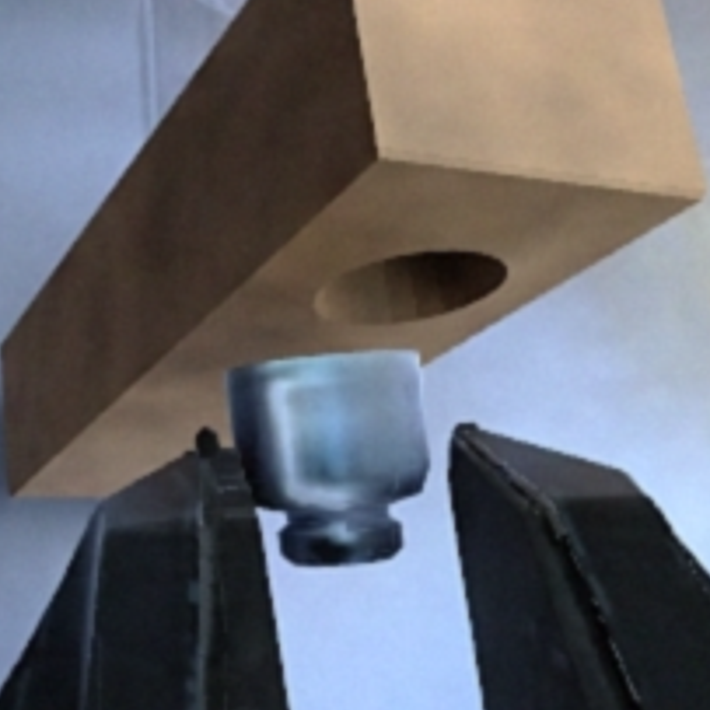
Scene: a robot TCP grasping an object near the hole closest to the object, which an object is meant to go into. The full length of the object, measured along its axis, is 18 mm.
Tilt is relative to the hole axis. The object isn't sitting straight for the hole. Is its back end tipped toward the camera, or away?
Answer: Away
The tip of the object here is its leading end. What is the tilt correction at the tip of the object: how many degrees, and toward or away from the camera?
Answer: 14° away from the camera
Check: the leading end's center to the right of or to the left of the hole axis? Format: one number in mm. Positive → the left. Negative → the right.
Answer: 9.0
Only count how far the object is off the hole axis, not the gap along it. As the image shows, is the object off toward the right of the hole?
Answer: No
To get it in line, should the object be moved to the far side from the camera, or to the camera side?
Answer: To the far side from the camera, 4.2 mm.
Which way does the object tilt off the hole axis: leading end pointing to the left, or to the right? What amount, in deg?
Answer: right, 2°
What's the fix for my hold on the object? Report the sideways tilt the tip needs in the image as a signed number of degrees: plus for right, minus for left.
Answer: -2°
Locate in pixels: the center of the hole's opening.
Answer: (409, 290)
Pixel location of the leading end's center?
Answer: (320, 361)
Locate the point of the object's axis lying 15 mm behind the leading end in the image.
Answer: (337, 525)
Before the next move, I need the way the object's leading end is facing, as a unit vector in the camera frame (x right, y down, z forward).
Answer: [-0.10, -0.99, 0.02]
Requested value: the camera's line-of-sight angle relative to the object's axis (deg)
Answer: 86°
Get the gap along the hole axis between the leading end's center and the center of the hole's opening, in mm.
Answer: 7.0 mm
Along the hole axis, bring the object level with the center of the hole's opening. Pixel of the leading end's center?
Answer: (310, 290)
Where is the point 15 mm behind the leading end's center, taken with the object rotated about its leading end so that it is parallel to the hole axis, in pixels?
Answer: (342, 522)
